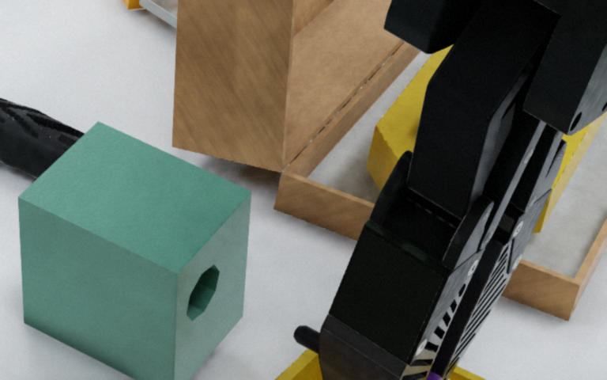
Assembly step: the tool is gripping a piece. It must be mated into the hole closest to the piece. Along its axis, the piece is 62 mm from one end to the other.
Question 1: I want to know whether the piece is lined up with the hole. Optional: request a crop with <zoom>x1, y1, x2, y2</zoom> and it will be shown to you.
<zoom>160, 170, 370, 380</zoom>
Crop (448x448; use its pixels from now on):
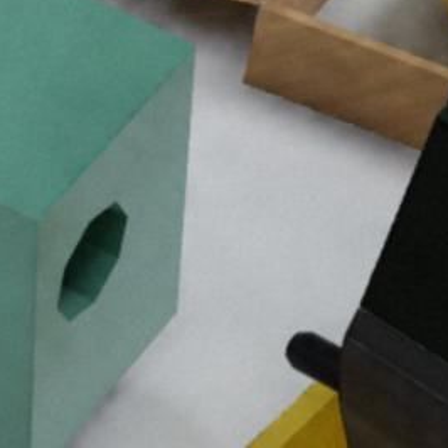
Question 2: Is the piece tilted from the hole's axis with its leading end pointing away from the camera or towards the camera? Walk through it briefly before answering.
If it were straight, the piece would be seen about 73° from end-on
It's seen about 71° from end-on
Its tail end leans 73 - 71 = 2° towards the camera, so its leading end points away from the camera
Answer: Away
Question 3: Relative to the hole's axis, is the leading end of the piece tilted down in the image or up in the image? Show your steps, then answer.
Leading end at [291, 344]
10 mm back along its center line: [350, 376]
If it were straight, that would be at [352, 373]
The difference has a component of 3.0 px down in the image
At about 7.09 px/mm, that's 3.0 / 7.09 = 0.4 mm
Its tail end leans asin(0.4 / 10) = 2° that way, so its leading end points up in the image
Answer: Up
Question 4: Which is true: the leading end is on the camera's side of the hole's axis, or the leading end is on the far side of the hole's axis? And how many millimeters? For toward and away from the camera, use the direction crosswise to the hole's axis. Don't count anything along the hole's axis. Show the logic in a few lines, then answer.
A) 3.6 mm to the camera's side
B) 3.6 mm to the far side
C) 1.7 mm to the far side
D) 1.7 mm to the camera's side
Leading end at [291, 344], hole at [92, 262]
Gap along the axis ≈ 32.1 mm
Pushed straight in, it lands at [101, 252]
Its miss has a component of 4.0 px away from the camera
Scale that way ≈ 2.41 px/mm
Offset = 4.0 / 2.41 = 1.7 mm
Answer: C
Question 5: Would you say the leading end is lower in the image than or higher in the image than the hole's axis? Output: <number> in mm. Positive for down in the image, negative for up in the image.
-1.8
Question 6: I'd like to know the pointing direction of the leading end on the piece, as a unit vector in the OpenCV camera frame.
[-0.83, -0.42, 0.36]
